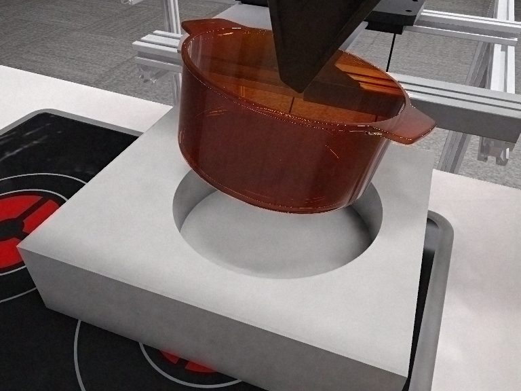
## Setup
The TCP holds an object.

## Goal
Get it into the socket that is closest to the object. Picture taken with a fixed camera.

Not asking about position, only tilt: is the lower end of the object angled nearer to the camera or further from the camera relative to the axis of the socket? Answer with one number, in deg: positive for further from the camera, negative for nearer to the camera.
-4
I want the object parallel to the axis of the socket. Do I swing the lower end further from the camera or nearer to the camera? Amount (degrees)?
Further, 4 degrees
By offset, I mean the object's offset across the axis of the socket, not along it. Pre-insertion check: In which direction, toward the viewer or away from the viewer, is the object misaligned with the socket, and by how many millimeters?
Away from the viewer, 17.3 mm
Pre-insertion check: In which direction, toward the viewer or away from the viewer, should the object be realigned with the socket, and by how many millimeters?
Toward the viewer, 17.3 mm
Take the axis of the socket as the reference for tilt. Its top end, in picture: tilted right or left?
right
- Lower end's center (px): [274, 155]
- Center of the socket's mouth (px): [277, 198]
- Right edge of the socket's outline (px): [381, 202]
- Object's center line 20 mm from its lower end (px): [286, 113]
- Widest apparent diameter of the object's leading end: 190 px
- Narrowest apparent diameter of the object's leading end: 96 px
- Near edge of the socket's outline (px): [274, 278]
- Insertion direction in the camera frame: [-0.01, 0.77, 0.63]
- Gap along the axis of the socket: 8.5 mm
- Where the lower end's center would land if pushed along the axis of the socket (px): [273, 172]
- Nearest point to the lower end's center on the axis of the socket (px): [277, 181]
